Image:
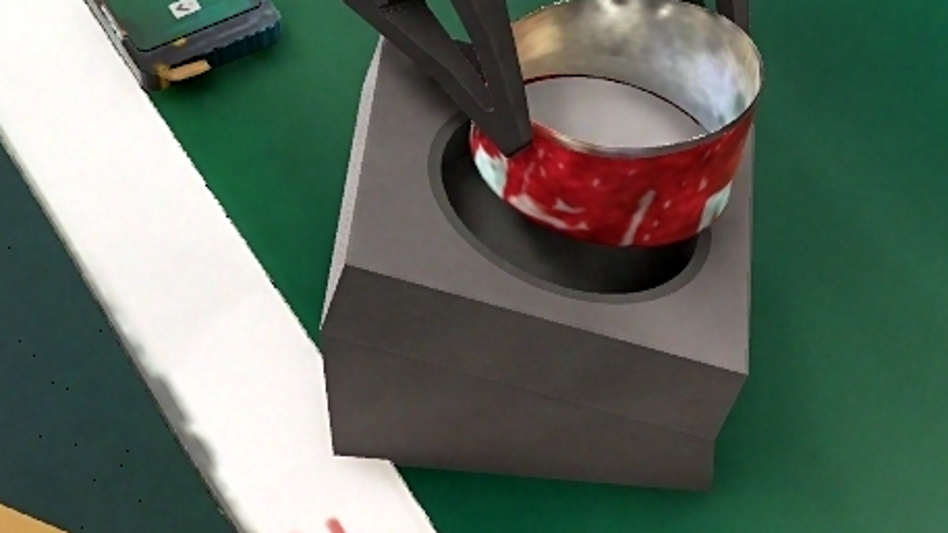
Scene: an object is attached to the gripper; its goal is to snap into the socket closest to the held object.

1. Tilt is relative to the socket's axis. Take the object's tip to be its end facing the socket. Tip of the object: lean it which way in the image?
Left
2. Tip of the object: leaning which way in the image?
Right
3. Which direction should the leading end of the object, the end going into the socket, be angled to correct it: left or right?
left
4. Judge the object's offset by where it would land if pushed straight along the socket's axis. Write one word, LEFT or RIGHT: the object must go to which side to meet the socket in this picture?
LEFT
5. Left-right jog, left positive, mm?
4.1 mm
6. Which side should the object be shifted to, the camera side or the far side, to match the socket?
The camera side, 14.6 mm.
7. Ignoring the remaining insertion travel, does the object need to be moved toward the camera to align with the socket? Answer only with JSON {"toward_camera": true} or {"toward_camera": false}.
{"toward_camera": true}
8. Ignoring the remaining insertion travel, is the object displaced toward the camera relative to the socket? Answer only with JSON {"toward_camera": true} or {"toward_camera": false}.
{"toward_camera": false}
